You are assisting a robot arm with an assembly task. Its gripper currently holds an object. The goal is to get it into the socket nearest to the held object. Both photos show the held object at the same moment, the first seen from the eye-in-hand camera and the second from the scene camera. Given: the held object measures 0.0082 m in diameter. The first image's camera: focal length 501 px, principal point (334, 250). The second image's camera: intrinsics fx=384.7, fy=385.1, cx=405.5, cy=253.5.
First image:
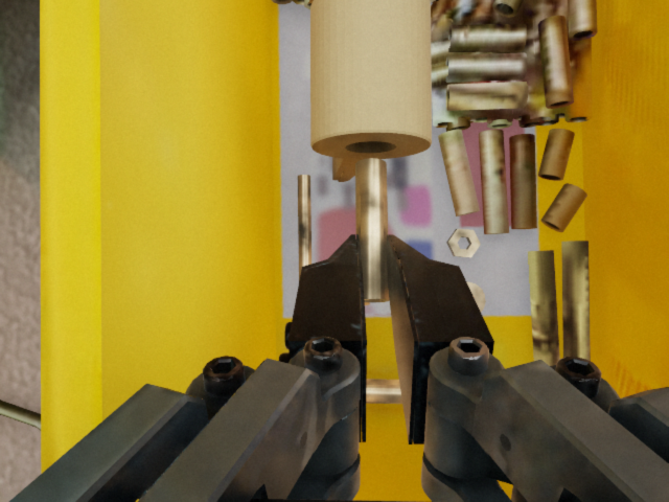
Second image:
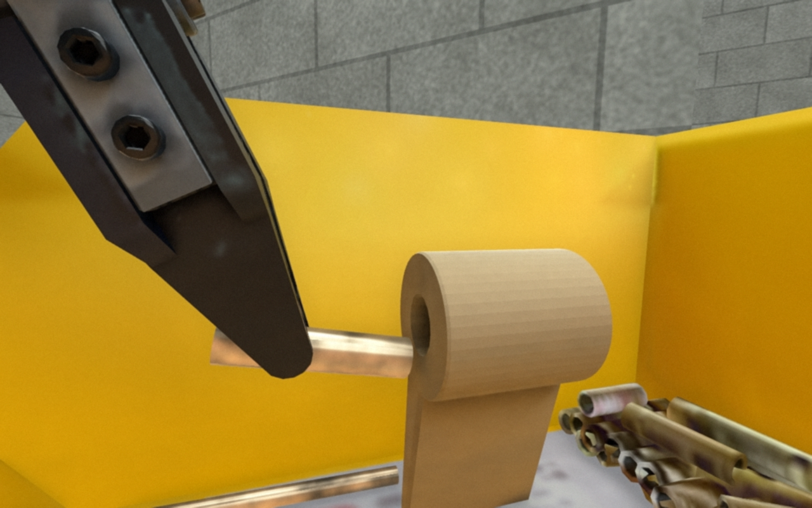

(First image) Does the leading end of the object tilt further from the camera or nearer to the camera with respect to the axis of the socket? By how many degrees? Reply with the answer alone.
Further, 11°

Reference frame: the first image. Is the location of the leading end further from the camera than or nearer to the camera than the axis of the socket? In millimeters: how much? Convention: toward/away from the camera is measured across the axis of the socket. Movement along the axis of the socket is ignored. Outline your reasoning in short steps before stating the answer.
The first image: leading end at (370, 164), socket at (370, 147)
The second image: leading end at (405, 357), socket at (419, 324)
Let g be the gap along the axis, d the offset away from the first image's camera, and s the offset to the right in the first image
s ≈ 0.0 mm
In the first image it looks 4.4 mm out along the axis: 0.97 g + 0.22 d = 4.4
In the second image it looks 6.6 mm across the axis (down is positive): 0.95 d + 0.32 s = 6.6
Solving: g = 3.0 mm, d = 6.9 mm
Answer: Further, 6.9 mm
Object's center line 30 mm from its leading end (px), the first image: (372, 273)
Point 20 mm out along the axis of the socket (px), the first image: (371, 225)
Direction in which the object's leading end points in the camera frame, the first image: [0.00, -0.98, 0.21]
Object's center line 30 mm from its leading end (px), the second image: (256, 344)
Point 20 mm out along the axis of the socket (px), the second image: (323, 332)
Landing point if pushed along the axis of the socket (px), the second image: (419, 356)
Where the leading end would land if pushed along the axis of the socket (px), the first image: (370, 153)

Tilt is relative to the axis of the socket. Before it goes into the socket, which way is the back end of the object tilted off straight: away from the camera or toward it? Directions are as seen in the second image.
The back end is tilted 5° toward the camera.

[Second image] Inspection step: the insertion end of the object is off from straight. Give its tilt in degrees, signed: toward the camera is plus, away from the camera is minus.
-5°
